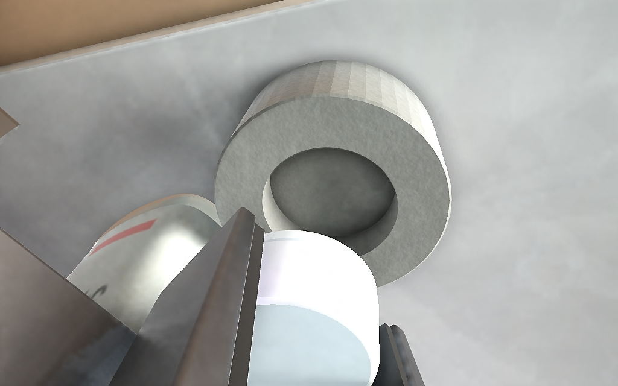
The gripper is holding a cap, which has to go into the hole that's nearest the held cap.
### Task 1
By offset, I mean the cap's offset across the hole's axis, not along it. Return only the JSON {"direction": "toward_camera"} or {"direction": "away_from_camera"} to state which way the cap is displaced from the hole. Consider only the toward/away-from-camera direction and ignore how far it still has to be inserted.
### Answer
{"direction": "away_from_camera"}
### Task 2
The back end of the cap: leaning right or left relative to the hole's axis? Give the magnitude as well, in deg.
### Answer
0 deg
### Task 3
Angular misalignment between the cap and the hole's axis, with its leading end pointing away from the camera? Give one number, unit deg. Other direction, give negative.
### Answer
0
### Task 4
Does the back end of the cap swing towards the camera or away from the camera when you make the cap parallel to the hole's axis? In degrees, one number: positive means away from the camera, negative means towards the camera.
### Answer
0
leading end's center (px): (298, 292)
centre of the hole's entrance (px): (328, 208)
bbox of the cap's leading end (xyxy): [222, 229, 377, 344]
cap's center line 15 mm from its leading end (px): (289, 342)
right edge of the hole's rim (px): (396, 219)
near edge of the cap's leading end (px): (307, 231)
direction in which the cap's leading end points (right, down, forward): [0.11, -0.52, 0.85]
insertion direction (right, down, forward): [0.11, -0.53, 0.84]
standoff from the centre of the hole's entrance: 28.4 mm
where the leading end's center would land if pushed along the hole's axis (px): (311, 223)
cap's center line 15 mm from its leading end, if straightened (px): (289, 343)
